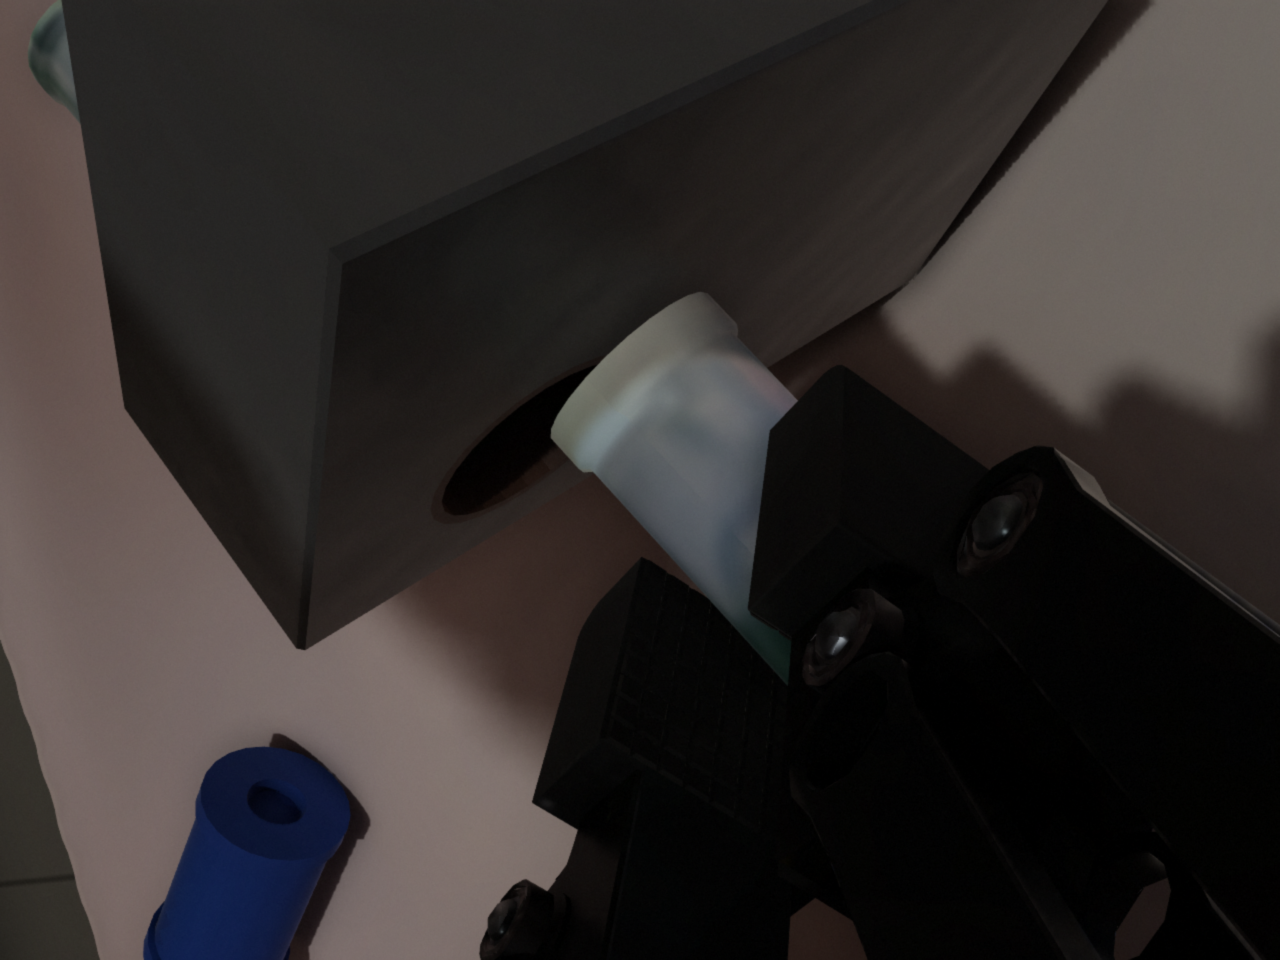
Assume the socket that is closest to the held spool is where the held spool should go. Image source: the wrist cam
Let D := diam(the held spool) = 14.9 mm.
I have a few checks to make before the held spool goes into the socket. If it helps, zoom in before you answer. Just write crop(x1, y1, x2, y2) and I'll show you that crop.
crop(240, 0, 970, 730)
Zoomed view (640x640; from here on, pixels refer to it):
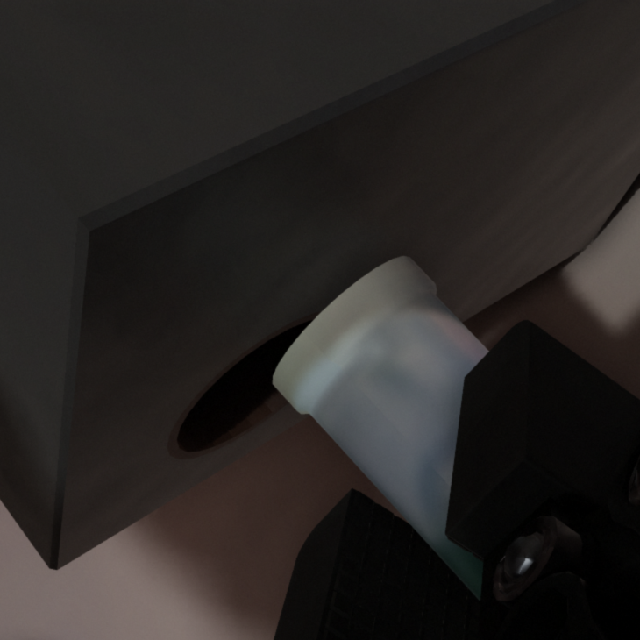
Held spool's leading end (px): (342, 322)
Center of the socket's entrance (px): (259, 386)
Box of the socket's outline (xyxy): [176, 317, 338, 451]
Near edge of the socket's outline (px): (235, 364)
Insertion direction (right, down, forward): [-0.62, -0.75, 0.23]
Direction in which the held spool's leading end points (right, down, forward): [-0.67, -0.73, 0.16]
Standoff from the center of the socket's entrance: 2.8 mm
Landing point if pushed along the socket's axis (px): (321, 297)
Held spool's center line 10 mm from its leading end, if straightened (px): (421, 416)

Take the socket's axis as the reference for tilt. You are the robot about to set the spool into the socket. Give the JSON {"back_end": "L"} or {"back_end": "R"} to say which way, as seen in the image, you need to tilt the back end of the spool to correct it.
{"back_end": "L"}

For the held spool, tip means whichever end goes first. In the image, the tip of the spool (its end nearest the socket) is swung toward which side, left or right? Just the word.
left

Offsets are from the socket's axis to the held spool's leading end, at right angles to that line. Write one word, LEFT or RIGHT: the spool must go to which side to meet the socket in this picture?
LEFT

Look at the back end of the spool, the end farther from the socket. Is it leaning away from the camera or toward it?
Away

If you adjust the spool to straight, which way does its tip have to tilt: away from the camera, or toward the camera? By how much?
Away from the camera, 4 degrees

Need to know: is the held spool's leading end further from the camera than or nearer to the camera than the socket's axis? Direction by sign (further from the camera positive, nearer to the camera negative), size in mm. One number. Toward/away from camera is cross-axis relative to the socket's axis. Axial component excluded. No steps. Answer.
-8.1

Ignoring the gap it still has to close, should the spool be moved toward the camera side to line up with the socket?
No
